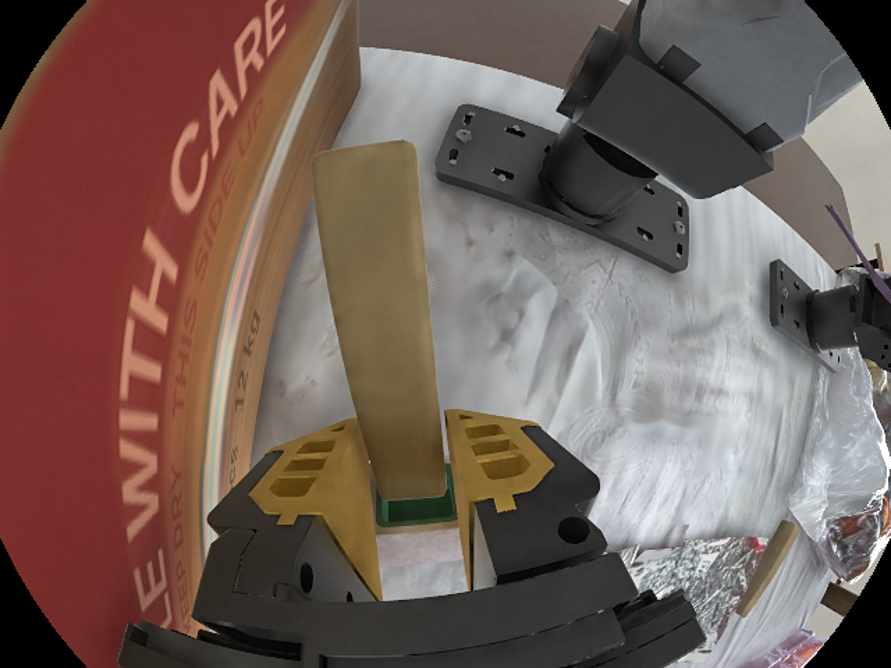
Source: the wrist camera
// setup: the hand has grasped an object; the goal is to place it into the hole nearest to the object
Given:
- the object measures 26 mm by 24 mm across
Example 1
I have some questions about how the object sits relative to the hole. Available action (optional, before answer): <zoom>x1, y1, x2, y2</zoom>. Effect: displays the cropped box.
<zoom>250, 290, 620, 660</zoom>
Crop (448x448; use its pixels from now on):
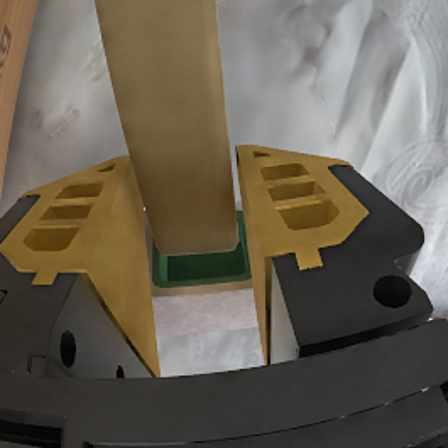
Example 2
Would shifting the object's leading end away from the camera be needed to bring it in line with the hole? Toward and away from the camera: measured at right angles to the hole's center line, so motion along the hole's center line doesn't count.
no
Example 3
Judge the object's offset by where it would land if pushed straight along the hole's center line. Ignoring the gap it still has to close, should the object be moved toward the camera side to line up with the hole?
Yes
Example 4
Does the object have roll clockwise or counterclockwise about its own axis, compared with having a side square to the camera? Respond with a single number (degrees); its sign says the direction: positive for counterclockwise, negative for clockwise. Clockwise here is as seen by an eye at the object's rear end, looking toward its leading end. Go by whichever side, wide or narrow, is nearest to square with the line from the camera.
-7
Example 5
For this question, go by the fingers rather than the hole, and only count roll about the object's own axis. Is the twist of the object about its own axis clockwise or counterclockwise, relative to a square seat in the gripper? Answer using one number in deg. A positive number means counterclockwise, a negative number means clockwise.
-2
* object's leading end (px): (198, 229)
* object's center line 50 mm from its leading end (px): (175, 104)
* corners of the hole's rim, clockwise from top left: (160, 221), (239, 214), (248, 273), (159, 282)
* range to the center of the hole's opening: 14.2 cm
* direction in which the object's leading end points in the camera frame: [0.07, 0.90, 0.42]
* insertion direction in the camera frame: [0.06, 0.89, 0.44]
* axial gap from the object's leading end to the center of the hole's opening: 5.1 mm
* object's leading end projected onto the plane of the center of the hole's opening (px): (200, 238)
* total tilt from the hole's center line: 2 deg
